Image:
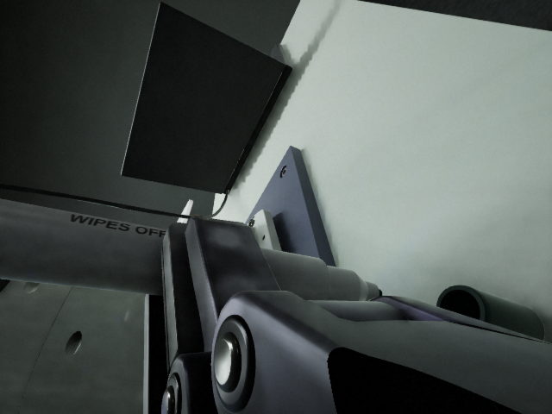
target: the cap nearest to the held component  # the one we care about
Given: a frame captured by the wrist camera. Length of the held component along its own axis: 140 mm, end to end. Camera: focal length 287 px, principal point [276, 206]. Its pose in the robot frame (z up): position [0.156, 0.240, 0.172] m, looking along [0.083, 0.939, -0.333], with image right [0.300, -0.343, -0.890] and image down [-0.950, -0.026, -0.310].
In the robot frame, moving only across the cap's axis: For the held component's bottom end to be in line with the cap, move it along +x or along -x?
+x

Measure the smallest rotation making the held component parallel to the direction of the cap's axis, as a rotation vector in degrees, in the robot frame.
[-4, 5, 0]

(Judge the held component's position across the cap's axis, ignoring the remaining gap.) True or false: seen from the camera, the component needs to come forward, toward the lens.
True

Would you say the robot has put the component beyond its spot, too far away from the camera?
Yes

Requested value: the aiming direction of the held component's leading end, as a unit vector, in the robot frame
[0.08, 0.07, -0.99]

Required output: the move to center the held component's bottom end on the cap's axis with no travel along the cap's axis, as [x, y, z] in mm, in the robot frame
[3.7, -18.5, 0.0]

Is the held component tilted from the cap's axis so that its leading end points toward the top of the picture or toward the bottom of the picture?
Up

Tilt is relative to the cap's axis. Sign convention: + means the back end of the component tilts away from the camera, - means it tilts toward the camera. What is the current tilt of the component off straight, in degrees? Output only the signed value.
-3
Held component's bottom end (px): [380, 293]
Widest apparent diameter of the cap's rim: 44 px
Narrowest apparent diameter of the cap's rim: 39 px
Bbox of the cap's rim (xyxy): [440, 289, 480, 332]
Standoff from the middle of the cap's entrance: 16.6 mm
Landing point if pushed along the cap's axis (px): [412, 302]
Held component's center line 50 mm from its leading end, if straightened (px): [260, 261]
